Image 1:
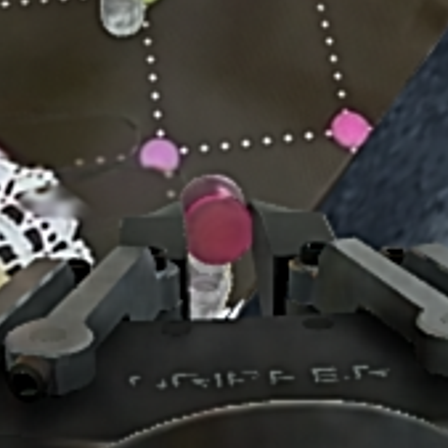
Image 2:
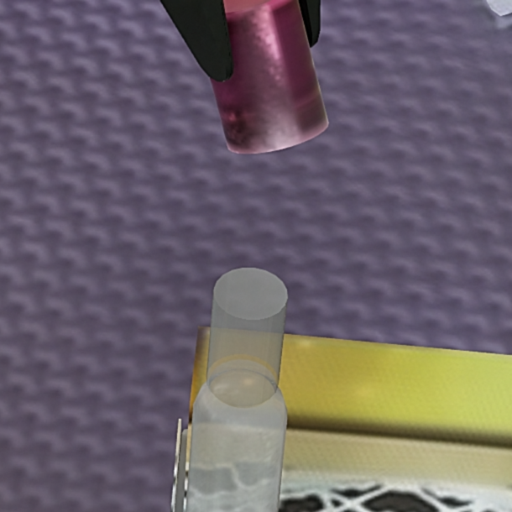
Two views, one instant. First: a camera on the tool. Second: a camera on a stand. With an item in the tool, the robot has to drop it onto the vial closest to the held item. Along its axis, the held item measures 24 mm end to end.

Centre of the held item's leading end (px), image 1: [211, 208]
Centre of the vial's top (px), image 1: [210, 253]
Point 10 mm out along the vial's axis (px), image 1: [212, 242]
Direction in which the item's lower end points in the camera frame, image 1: [0.00, -0.09, 1.00]
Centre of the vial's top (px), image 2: [250, 293]
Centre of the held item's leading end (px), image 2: [278, 135]
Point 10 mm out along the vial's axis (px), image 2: [254, 250]
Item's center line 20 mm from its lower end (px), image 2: [248, 18]
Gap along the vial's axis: 35.9 mm
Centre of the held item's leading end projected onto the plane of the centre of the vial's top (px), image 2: [262, 292]
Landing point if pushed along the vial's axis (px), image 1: [203, 250]

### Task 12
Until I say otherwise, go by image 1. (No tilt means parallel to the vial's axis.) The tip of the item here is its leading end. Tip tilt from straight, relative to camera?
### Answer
31.3° away from the camera.

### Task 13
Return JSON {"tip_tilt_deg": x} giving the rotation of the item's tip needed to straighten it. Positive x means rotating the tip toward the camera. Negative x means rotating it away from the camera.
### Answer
{"tip_tilt_deg": 31.3}

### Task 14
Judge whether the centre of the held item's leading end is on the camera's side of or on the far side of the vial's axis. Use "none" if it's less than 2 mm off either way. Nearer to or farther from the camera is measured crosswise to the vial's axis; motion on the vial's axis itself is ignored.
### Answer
none

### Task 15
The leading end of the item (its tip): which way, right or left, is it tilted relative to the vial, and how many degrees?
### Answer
Left, 5.8°

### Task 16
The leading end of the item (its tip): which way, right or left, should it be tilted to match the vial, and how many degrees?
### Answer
Right, 5.8°

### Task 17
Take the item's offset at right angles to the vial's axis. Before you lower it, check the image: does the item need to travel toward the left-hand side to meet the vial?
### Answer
No

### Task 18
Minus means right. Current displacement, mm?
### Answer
2.0 mm

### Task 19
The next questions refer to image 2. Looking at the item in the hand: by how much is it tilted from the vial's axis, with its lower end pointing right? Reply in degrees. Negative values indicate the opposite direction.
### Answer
19.0

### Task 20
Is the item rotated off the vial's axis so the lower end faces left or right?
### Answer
Right
